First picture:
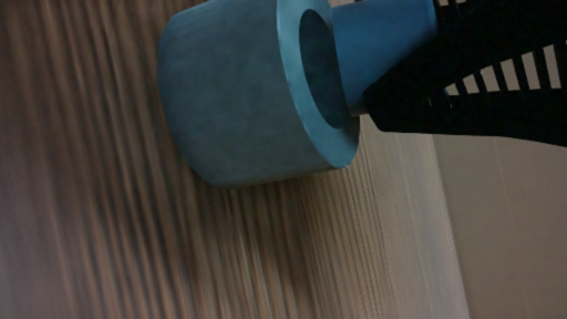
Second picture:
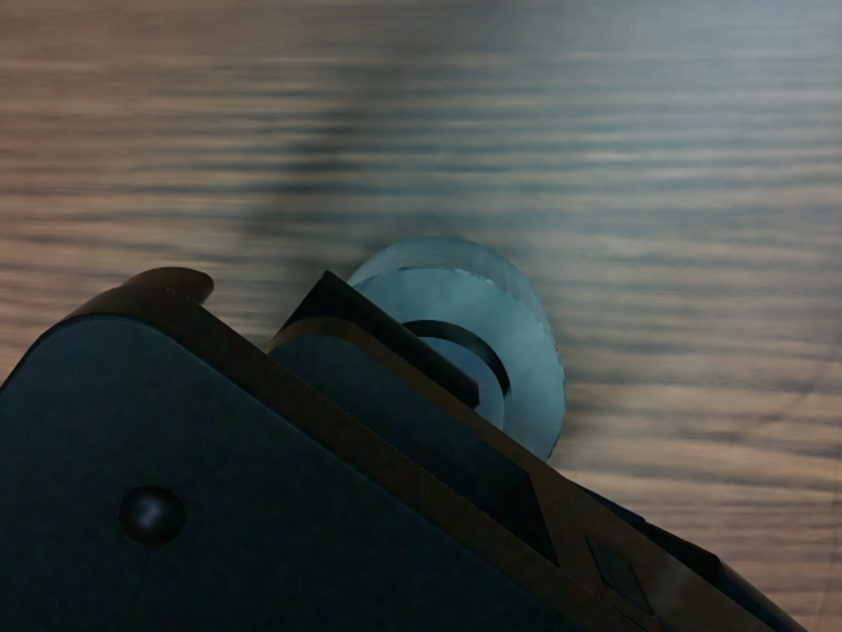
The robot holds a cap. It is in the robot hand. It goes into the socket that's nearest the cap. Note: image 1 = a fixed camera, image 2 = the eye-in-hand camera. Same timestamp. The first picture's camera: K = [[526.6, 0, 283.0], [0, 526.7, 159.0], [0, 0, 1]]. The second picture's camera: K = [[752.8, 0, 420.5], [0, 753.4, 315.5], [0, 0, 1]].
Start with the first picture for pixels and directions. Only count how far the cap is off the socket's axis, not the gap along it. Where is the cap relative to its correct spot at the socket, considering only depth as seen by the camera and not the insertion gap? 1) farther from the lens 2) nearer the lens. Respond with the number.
2

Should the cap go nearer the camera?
No

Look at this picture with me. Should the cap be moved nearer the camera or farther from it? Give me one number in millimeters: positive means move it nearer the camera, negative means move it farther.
-1.7 mm

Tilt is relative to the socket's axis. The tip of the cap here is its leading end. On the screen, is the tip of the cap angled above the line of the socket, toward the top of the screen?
Yes

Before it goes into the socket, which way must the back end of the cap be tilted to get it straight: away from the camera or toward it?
The back end must be tilted 11.6° toward the camera.

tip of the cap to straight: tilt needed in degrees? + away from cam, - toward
+11.6°
